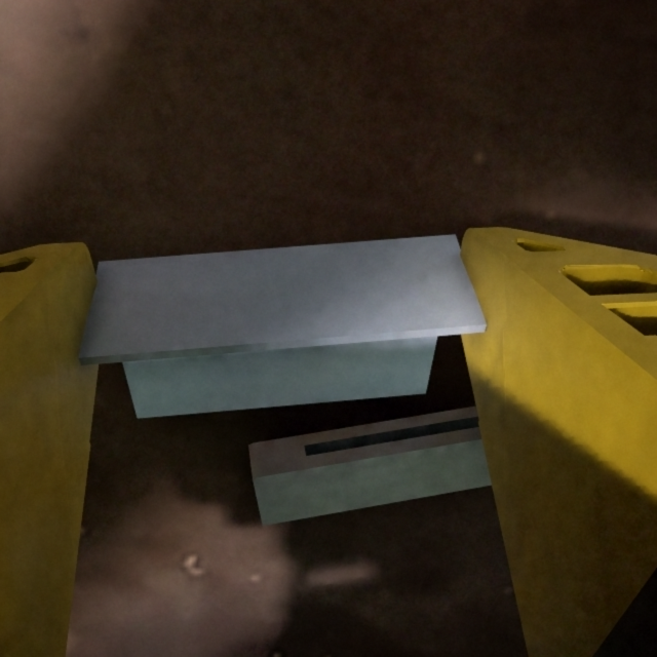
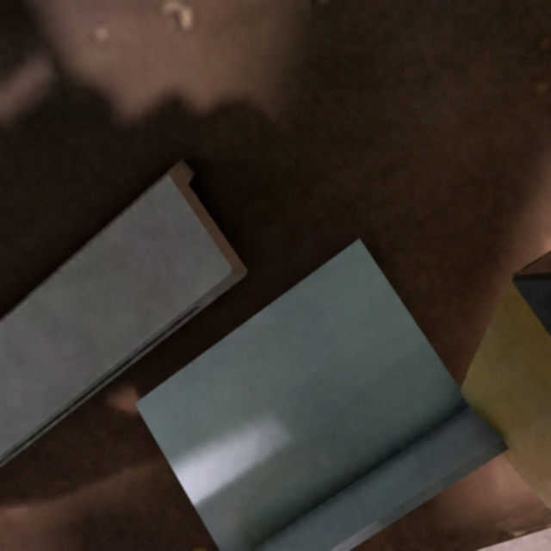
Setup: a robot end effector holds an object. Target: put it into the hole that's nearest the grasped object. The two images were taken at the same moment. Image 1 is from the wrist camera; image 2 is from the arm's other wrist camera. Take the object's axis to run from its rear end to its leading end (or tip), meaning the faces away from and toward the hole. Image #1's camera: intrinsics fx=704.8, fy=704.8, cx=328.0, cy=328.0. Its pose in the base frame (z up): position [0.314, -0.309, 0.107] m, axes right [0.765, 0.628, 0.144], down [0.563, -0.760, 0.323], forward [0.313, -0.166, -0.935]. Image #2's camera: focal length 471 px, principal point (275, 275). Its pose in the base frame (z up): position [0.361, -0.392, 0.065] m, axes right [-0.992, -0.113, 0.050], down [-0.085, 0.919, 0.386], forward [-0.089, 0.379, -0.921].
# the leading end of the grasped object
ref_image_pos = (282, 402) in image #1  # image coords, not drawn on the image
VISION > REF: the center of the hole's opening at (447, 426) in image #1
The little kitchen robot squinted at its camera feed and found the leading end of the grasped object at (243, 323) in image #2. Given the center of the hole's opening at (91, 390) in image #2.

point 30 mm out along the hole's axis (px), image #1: (469, 333)
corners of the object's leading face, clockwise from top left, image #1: (138, 412), (424, 387), (426, 393), (137, 418)
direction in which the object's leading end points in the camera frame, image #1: [0.02, 0.70, 0.72]
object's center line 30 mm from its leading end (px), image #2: (334, 453)
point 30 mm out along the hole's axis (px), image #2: (169, 528)
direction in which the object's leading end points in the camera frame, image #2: [-0.58, -0.81, 0.11]
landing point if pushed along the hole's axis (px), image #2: (225, 297)
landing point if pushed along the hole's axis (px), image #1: (285, 420)

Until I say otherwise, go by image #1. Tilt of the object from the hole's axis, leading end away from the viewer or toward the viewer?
toward

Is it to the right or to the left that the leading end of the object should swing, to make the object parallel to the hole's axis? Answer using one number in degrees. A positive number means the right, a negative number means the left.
-1

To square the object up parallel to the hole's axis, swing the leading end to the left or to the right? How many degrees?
left, 1°

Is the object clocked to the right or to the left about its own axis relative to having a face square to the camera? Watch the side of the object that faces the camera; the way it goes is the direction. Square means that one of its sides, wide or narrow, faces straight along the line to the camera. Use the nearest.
left

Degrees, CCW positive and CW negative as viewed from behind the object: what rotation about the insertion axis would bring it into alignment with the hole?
5°

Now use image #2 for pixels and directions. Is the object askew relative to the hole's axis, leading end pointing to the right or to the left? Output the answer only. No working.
left
